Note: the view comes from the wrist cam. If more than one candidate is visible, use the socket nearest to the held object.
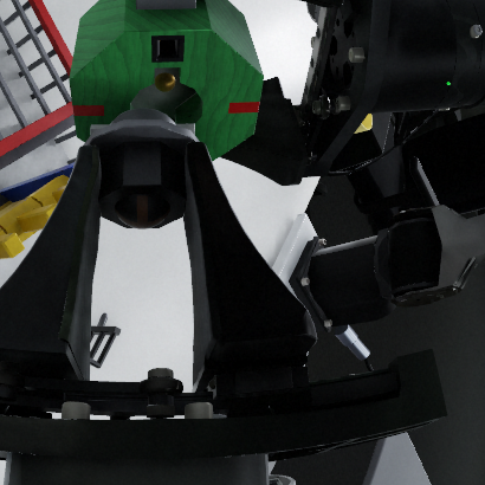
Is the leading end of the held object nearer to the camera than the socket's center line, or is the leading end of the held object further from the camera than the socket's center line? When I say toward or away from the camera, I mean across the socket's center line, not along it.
further

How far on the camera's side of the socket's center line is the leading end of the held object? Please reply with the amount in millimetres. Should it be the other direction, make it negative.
-2.0

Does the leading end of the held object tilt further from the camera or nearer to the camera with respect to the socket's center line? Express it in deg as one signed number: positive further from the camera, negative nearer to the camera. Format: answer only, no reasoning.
-6

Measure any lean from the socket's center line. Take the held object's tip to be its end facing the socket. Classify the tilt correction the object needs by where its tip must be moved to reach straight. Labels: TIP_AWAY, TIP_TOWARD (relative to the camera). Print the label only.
TIP_AWAY

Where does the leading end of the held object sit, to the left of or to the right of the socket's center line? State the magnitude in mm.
left, 8.6 mm

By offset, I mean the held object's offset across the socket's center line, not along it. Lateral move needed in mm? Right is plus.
8.6 mm
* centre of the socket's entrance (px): (167, 109)
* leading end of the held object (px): (142, 128)
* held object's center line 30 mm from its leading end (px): (142, 203)
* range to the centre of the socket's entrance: 17.7 cm
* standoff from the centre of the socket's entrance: 7.0 mm
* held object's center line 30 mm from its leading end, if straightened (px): (142, 197)
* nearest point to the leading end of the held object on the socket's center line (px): (167, 123)
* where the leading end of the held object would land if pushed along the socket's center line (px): (142, 114)
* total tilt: 6 deg
